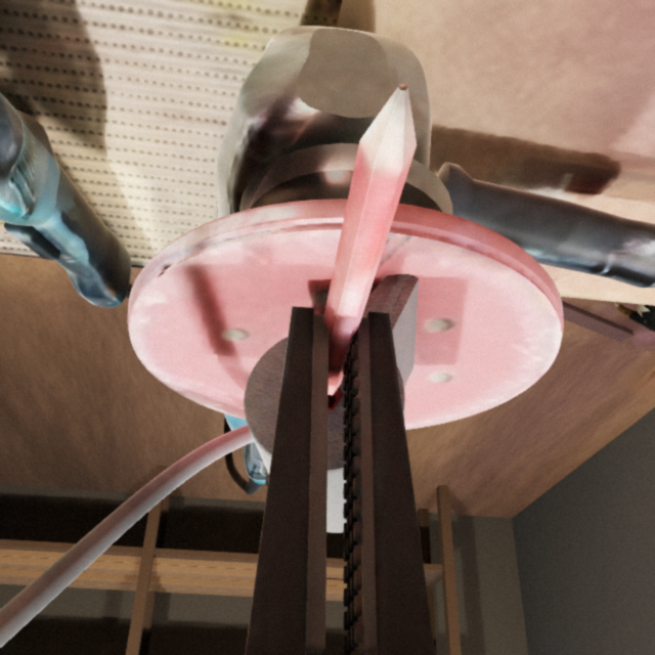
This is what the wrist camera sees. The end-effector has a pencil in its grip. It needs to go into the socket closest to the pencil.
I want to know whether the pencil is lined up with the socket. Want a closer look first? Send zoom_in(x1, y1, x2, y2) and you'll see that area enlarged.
zoom_in(240, 300, 380, 440)
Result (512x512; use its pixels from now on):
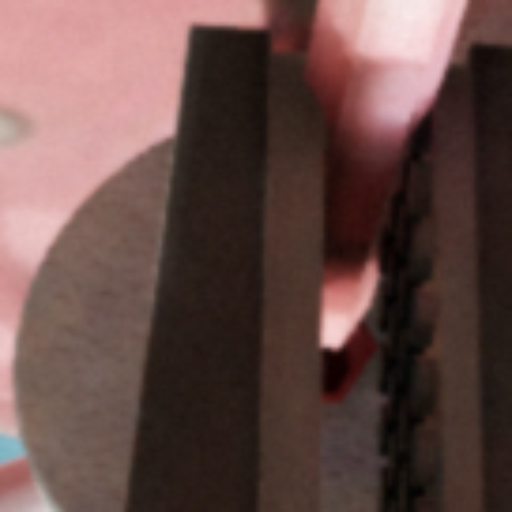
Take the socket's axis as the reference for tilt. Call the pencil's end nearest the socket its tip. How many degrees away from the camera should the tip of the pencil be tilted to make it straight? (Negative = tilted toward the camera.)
-8°
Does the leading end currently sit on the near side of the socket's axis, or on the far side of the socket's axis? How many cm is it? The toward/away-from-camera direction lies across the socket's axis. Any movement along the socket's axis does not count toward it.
far side, 0.18 cm
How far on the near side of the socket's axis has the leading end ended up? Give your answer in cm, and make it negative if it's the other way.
-0.18
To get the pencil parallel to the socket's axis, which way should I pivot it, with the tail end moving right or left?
left
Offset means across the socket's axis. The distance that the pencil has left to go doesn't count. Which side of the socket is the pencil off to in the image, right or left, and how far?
Right, 1.1 mm
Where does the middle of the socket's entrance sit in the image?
x=305, y=345
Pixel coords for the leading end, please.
x=313, y=301
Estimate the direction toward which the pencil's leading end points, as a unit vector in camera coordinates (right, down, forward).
[-0.10, 0.43, 0.90]
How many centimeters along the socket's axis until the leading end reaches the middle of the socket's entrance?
0.27 cm
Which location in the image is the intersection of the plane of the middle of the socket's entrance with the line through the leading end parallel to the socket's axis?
x=316, y=319
